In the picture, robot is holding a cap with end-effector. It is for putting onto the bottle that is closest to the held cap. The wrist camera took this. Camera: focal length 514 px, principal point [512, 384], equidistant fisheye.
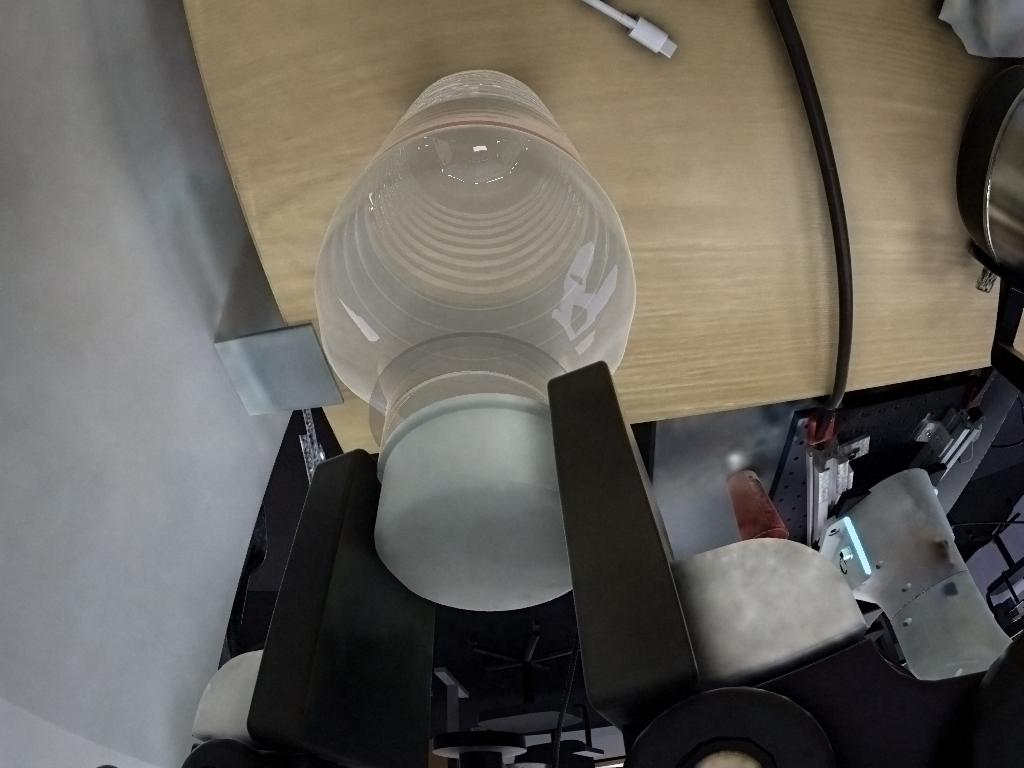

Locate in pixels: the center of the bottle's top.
[474, 442]
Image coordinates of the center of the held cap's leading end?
[489, 481]
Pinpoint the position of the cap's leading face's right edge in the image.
[599, 480]
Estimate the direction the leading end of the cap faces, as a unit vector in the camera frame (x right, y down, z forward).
[-0.03, -0.58, 0.81]
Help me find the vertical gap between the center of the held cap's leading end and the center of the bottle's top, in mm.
6.9 mm
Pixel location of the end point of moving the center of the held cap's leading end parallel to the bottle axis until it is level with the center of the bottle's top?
[488, 442]
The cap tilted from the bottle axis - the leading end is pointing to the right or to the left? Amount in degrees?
Right, 2 deg
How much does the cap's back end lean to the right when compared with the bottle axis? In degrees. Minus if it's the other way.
-2
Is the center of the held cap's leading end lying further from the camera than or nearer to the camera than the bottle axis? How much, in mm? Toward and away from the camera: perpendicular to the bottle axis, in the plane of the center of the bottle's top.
Further, 0.1 mm
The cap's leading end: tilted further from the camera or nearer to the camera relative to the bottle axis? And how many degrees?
Further, 5 deg
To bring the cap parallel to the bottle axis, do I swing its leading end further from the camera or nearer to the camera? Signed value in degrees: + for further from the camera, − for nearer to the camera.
-5
